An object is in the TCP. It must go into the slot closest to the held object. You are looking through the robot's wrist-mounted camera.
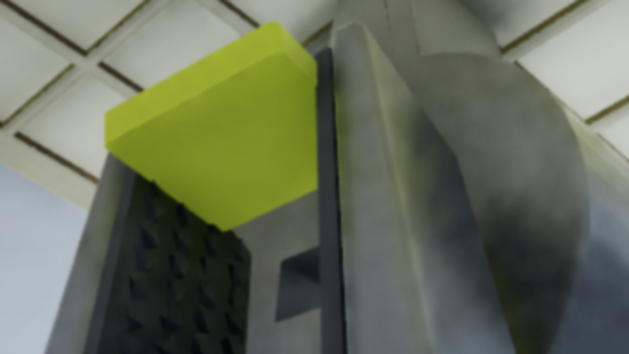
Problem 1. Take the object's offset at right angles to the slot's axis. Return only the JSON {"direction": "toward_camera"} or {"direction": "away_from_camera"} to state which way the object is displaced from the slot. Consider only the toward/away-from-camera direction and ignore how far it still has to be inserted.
{"direction": "toward_camera"}
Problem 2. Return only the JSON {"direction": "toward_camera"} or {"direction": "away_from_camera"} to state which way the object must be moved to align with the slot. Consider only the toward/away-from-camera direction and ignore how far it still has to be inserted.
{"direction": "away_from_camera"}
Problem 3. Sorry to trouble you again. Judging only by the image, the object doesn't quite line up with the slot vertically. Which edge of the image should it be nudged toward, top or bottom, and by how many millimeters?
Bottom, 4.9 mm
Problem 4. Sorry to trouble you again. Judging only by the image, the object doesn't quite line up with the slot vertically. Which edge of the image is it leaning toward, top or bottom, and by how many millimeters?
Top, 4.9 mm
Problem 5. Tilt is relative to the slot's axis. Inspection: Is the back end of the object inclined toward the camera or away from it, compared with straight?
The back end is inclined 13° toward the camera.
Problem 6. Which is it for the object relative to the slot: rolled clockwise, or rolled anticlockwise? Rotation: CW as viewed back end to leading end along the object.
Anticlockwise
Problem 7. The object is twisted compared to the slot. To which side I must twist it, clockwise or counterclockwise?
Clockwise
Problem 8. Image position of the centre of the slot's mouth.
(354,262)
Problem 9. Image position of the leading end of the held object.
(298,181)
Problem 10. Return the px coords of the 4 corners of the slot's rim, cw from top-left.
(280,260), (442,195), (444,264), (274,323)
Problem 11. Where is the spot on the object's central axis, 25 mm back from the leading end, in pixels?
(185,83)
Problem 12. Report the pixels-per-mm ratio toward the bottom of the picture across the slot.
7.2
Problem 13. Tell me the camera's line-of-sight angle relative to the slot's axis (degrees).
50 degrees
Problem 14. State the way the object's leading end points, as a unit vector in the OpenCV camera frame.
[0.56, 0.53, 0.63]
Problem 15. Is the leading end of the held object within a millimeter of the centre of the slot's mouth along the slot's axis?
No
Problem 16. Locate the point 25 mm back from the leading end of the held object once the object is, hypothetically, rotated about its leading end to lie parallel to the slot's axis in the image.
(153,83)
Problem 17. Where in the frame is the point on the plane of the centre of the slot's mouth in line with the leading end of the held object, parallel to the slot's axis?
(383,239)
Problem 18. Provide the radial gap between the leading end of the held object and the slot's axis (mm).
5.5 mm
